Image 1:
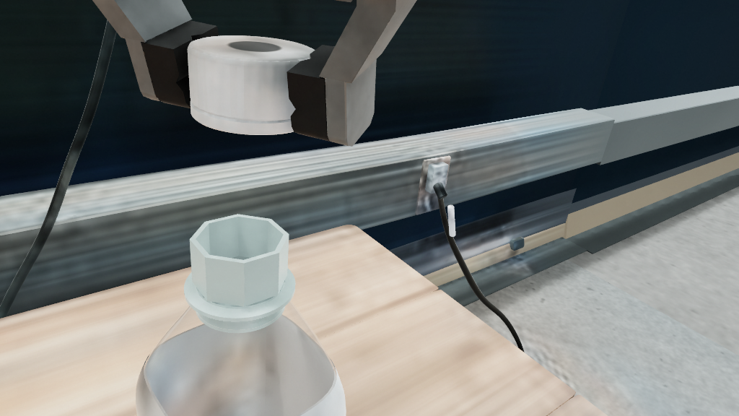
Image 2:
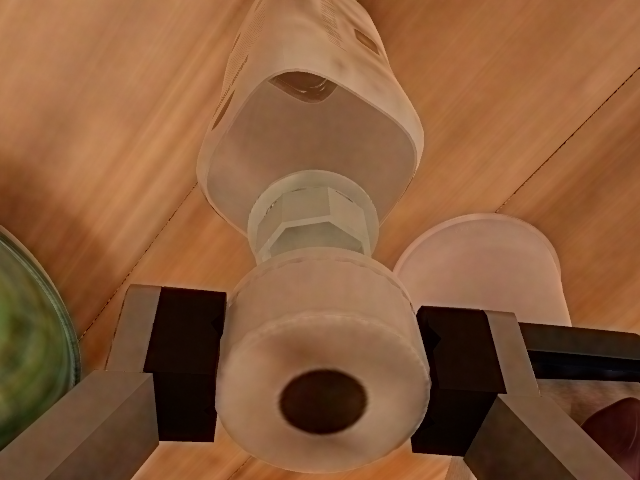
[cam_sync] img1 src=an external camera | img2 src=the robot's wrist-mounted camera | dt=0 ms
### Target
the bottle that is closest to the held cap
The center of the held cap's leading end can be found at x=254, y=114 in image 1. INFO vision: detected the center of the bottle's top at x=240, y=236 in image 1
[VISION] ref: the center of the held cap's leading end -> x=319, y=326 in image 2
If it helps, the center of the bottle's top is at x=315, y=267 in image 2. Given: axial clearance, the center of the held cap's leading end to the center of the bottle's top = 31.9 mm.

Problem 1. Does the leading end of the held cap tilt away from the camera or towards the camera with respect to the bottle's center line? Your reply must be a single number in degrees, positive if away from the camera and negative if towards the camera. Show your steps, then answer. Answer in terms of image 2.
Leading end at x=319, y=326
10 mm back along its center line: x=321, y=367
If it were straight, that would be at x=321, y=367
The difference has a component of 0.2 px away from the camera
At about 5.0 px/mm, that's 0.2 / 5.0 = 0.0 mm
Its rear end leans asin(0.0 / 10) = 0° that way
Final answer: 0

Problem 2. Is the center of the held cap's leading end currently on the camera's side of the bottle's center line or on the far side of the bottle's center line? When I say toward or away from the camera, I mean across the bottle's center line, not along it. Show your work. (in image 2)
Image 2: leading end at x=319, y=326, bottle at x=315, y=267
Image 1: leading end at x=254, y=114, bottle at x=240, y=236
Let g be the gap along the axis, d the offset away from image 2's camera, and s the offset to the right in image 2
s ≈ 0.1 mm
In image 2 it looks 9.8 mm out along the axis: 0.54 g + 0.84 d = 9.8
In image 1 it looks 31.6 mm out along the axis: 0.86 g - 0.46 d - 0.22 s = 31.6
Solving: g = 32.0 mm, d = -8.9 mm
Final answer: camera's side
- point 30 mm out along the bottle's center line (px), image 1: x=239, y=131
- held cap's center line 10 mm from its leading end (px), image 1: x=254, y=76
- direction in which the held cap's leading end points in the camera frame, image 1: [-0.10, 0.89, 0.45]
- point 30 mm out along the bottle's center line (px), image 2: x=320, y=360
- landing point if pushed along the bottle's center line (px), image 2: x=313, y=231
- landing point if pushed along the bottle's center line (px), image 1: x=254, y=221

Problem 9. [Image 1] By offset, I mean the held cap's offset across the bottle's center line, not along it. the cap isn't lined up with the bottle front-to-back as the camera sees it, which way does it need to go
forward, toward the camera
